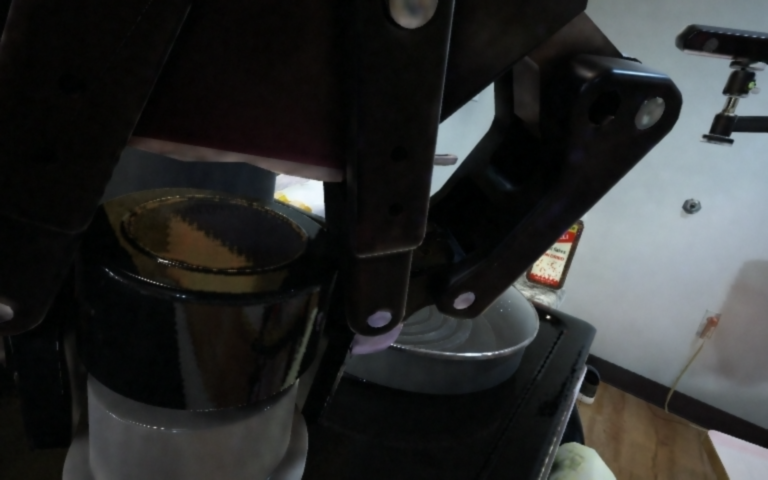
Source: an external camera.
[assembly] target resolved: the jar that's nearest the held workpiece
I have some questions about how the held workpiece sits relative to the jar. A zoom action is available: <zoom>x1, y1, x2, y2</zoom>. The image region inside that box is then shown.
<zoom>10, 70, 420, 480</zoom>
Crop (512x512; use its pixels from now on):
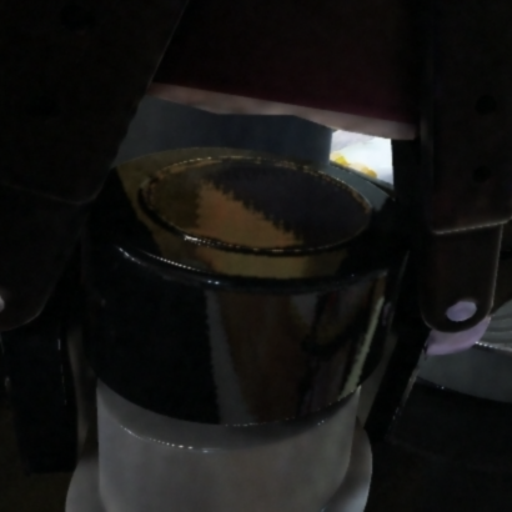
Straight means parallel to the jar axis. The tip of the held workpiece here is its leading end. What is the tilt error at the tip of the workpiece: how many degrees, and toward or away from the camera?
6° away from the camera
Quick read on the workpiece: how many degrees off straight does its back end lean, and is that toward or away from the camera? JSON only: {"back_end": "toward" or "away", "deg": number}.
{"back_end": "toward", "deg": 6}
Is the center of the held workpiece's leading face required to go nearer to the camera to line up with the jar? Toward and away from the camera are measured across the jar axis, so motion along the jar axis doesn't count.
yes
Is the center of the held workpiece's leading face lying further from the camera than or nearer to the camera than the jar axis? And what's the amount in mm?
further, 2.5 mm
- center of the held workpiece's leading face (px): (251, 318)
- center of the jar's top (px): (242, 360)
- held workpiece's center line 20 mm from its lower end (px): (265, 209)
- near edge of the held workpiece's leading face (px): (243, 426)
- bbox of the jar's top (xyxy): [96, 300, 361, 450]
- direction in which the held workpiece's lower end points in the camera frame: [-0.26, 0.89, 0.38]
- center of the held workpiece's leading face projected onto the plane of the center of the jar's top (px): (248, 351)
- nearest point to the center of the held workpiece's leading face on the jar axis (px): (244, 326)
